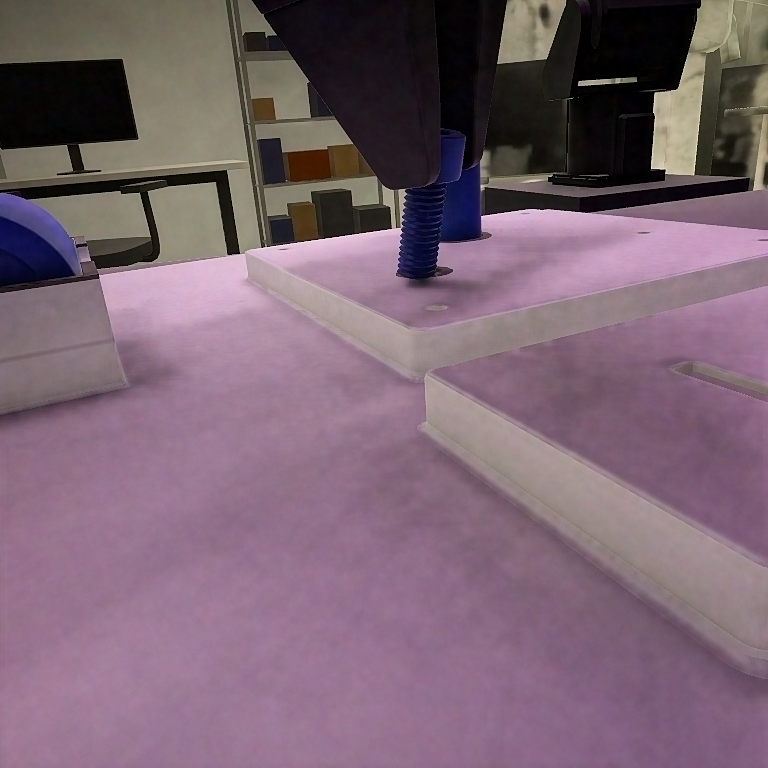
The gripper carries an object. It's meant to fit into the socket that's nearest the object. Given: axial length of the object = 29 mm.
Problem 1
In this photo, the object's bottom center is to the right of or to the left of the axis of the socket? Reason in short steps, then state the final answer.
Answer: Bottom at [416, 273], socket at [424, 271]
Gap along the axis ≈ 1.8 mm
Pushed straight in, it lands at [416, 281]
Its miss has a component of 8.1 px left
Scale that way ≈ 4.53 px/mm
Offset = 8.1 / 4.53 = 1.8 mm
So: left

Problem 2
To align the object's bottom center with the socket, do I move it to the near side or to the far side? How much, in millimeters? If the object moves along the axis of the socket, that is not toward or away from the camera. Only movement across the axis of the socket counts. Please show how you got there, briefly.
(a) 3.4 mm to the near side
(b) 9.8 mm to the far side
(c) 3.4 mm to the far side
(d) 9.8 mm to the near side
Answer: Bottom at [416, 273], socket at [424, 271]
Gap along the axis ≈ 1.8 mm
Pushed straight in, it lands at [416, 281]
Its miss has a component of 9.4 px to the near side
Scale that way ≈ 0.96 px/mm
Offset = 9.4 / 0.96 = 9.8 mm
So: b

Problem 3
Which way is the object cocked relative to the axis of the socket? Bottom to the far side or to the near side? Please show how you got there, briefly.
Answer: If it were straight, the object would be seen about 78° from end-on
It's seen about 70° from end-on
Its back end leans 78 - 70 = 8° to the near side, so its bottom points to the far side
So: far side
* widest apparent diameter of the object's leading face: 39 px
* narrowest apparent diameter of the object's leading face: 14 px
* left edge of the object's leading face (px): [396, 271]
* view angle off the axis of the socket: 78 degrees
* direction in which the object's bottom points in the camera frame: [-0.09, 0.86, 0.51]
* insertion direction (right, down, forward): [0.07, 0.93, 0.37]
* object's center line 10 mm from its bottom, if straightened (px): [413, 225]
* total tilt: 13 degrees
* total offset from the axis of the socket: 9.9 mm
